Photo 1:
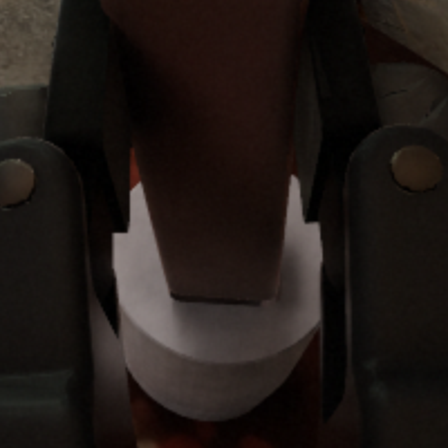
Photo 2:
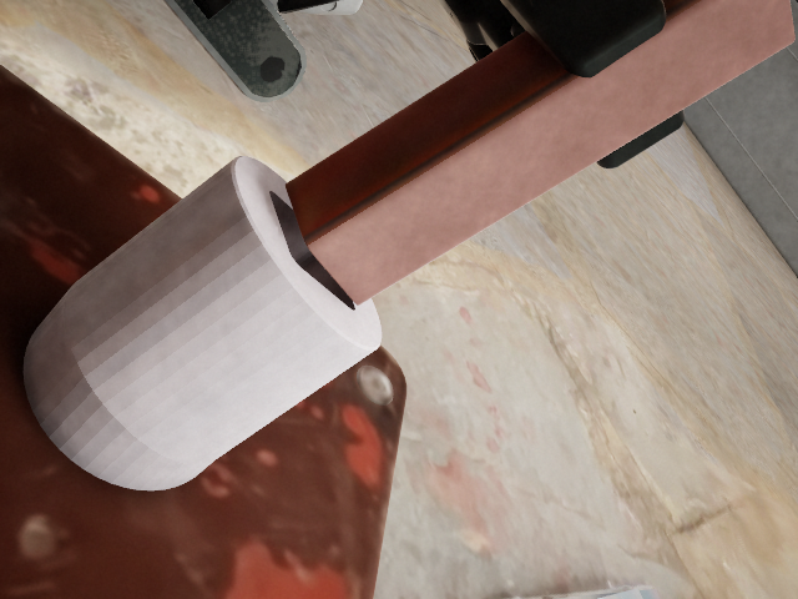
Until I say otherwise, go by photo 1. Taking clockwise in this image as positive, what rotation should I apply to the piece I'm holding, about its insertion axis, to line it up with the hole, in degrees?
-3°

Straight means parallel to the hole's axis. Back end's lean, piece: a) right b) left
b

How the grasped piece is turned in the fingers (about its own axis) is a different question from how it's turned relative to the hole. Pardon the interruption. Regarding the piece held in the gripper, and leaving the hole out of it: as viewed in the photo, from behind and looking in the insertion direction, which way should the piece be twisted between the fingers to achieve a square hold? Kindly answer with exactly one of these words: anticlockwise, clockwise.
anticlockwise

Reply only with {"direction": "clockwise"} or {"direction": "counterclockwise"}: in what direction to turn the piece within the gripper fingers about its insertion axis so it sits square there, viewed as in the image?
{"direction": "counterclockwise"}
